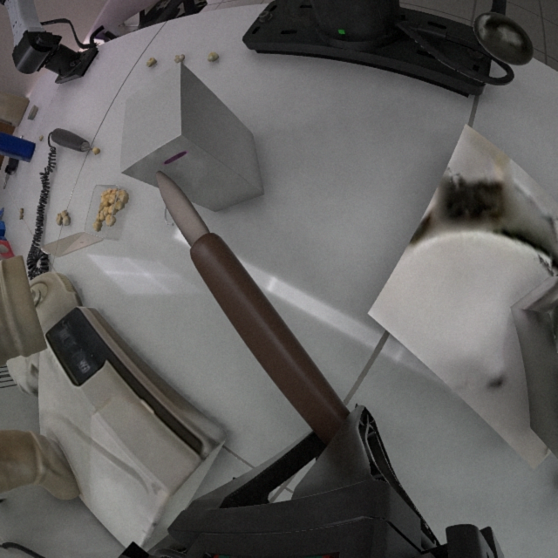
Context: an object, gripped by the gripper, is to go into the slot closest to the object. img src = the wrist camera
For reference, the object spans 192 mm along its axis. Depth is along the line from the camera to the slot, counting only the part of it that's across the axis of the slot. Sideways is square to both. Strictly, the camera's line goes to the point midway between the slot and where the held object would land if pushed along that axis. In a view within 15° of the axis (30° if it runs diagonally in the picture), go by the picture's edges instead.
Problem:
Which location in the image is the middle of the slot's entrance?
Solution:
[175, 157]
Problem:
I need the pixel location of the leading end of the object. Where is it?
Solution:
[157, 172]
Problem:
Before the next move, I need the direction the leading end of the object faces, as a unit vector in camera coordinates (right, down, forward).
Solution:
[-0.58, -0.81, 0.04]
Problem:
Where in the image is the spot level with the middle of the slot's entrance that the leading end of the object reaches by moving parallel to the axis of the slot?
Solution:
[157, 164]
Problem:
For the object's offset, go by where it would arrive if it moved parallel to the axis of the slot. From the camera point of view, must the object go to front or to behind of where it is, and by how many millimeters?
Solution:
To front, 5 mm
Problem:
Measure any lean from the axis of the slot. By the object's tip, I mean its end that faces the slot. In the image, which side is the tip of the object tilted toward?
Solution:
Left
